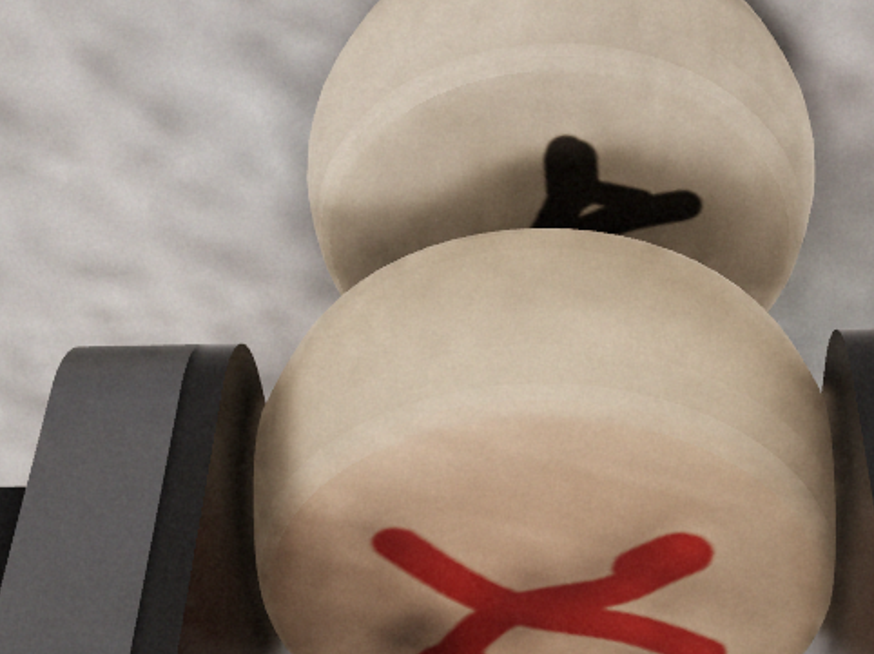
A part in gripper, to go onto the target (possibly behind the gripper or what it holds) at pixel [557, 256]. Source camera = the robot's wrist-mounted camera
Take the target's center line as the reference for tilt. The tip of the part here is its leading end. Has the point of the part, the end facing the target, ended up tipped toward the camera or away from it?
Away from it

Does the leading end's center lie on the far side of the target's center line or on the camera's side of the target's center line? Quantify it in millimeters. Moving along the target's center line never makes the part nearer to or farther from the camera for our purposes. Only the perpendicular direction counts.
Far side, 0.1 mm

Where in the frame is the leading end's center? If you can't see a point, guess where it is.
[544, 413]

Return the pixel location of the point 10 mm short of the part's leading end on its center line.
[543, 589]

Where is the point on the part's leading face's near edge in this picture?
[548, 208]

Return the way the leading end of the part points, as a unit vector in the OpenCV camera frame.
[0.03, -0.72, 0.70]

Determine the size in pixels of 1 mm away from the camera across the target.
14.7

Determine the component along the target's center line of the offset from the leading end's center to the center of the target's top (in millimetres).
9.9 mm

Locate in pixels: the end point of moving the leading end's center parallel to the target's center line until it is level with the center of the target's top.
[548, 258]

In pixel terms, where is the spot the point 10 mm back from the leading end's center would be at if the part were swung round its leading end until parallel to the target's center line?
[540, 598]
